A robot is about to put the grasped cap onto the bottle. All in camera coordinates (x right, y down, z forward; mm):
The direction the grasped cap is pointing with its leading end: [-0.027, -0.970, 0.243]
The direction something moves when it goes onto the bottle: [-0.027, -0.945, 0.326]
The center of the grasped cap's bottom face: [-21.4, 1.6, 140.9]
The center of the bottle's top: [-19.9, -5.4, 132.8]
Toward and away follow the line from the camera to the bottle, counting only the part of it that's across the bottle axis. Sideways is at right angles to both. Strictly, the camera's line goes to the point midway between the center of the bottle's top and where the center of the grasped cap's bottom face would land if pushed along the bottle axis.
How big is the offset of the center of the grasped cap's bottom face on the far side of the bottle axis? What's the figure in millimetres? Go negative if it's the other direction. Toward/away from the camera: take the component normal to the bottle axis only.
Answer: 10.1
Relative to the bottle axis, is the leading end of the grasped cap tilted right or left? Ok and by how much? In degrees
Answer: Left, 1 deg
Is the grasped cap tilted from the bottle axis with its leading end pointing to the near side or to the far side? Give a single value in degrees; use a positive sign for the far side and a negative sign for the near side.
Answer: -5
